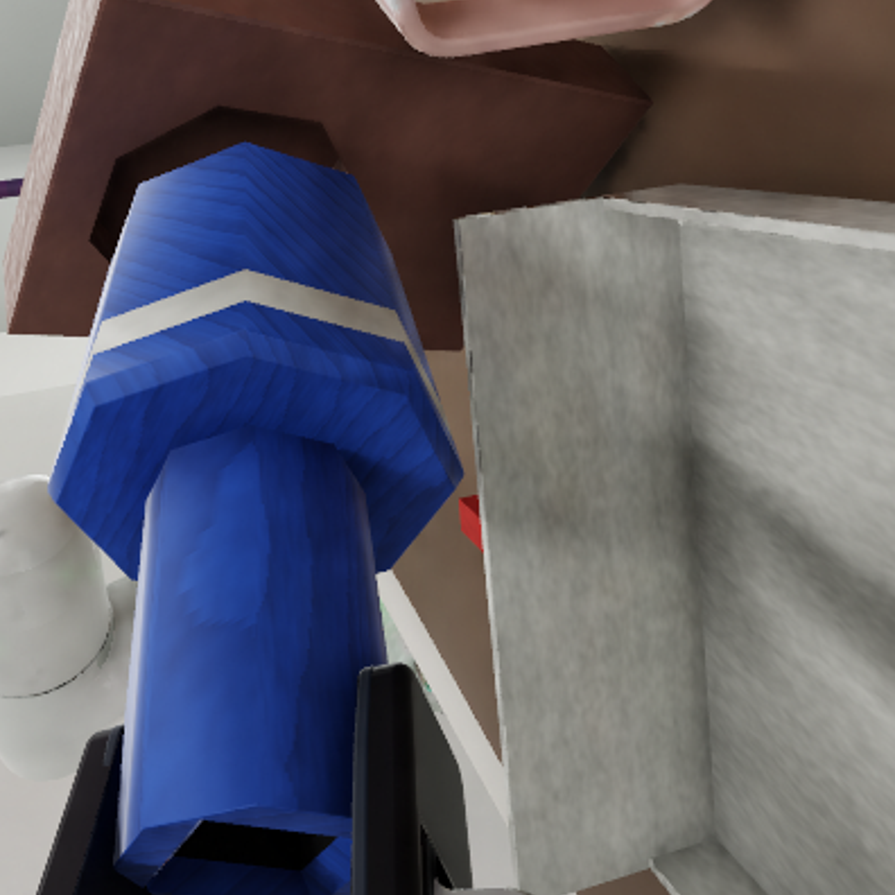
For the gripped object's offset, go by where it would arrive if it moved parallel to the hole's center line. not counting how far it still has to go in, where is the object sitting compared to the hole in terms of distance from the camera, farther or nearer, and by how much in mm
nearer, 6 mm
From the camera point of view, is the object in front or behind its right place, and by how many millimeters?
In front, 6 mm
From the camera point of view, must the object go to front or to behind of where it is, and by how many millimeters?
To behind, 6 mm
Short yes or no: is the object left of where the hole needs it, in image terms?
No
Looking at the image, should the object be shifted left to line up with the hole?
Yes
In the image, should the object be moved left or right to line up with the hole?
Left
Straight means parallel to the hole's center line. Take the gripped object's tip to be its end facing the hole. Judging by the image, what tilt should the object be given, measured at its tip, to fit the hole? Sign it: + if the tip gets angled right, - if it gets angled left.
-11°
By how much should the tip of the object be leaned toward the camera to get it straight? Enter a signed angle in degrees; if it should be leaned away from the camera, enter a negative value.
11°
